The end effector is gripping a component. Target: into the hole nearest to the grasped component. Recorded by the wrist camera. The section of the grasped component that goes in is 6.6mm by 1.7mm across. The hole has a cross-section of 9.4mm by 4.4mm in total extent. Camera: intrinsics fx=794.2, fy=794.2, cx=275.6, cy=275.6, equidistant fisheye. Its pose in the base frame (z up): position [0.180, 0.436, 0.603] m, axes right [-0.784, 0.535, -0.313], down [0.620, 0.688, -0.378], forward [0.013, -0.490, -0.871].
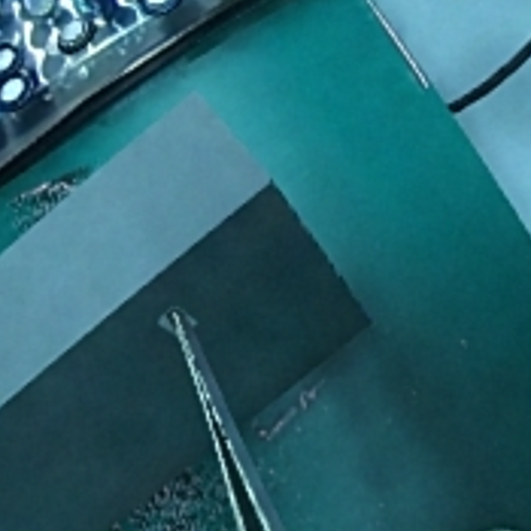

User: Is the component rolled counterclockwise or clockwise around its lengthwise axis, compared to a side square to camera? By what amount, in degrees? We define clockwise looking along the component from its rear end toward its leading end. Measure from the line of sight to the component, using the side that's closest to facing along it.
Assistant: Unclear from this view: probably between 4° clockwise and 35° counterclockwise. I'd look again from closer, or from another side.

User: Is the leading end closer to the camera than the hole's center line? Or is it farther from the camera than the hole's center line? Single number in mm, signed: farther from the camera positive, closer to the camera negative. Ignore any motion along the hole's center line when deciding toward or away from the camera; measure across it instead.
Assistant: -8

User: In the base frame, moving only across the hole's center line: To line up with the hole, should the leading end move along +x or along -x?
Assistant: +x

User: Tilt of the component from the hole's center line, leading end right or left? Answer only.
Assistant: Right

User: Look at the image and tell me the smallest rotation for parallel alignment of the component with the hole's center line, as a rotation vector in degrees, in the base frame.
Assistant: [0, 0, 12]

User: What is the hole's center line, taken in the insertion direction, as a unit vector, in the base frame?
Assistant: [0.00, -1.00, 0.00]

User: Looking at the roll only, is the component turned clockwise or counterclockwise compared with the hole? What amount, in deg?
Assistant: Hard to tell from this view: probably between 18° clockwise and 21° counterclockwise. I'd look again from closer, or from another side.

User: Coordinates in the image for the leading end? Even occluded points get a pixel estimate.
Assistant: [180, 318]

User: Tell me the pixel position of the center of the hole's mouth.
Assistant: [177, 322]

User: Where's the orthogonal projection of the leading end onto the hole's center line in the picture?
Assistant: [189, 340]

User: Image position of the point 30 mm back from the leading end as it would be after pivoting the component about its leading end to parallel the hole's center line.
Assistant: [268, 448]

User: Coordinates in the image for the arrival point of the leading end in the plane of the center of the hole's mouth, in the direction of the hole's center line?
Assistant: [168, 299]

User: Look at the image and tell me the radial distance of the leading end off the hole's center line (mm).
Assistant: 8 mm

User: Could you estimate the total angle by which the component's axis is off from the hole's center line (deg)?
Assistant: 12°
